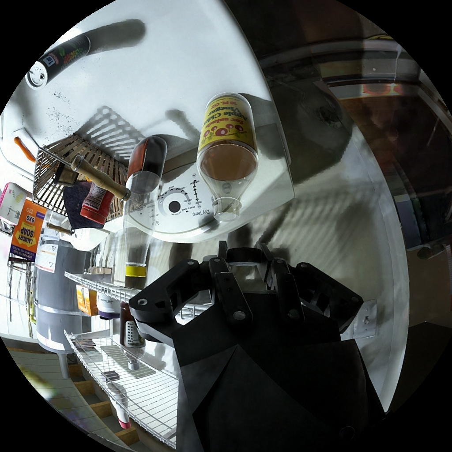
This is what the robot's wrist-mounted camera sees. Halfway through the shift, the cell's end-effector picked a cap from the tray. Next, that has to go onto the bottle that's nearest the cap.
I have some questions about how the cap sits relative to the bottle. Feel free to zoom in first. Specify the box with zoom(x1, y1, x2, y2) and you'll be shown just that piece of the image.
zoom(190, 170, 290, 270)
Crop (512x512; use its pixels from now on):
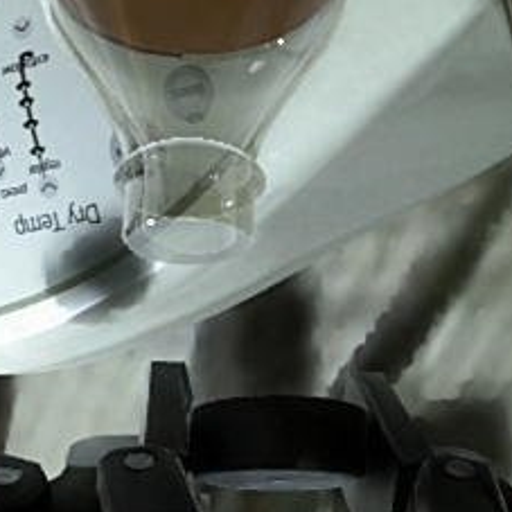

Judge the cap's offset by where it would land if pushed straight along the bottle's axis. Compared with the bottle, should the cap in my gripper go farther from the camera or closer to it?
It should go farther from the camera.

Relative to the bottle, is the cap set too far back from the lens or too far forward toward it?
Too far forward toward the lens, 3 mm.

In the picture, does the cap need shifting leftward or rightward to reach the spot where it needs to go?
It needs shifting leftward.

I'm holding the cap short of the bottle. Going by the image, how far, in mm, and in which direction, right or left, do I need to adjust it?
16 mm, left

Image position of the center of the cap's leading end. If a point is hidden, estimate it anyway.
(278, 413)

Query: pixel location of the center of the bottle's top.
(188, 243)

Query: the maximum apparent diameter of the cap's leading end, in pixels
176

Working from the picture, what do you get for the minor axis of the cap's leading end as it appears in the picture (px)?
36

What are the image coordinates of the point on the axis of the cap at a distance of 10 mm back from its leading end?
(278, 471)

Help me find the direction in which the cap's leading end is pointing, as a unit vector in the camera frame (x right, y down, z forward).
[0.04, -0.94, 0.34]

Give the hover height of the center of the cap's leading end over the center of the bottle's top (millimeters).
33

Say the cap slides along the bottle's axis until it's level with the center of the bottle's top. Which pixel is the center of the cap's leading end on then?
(275, 237)
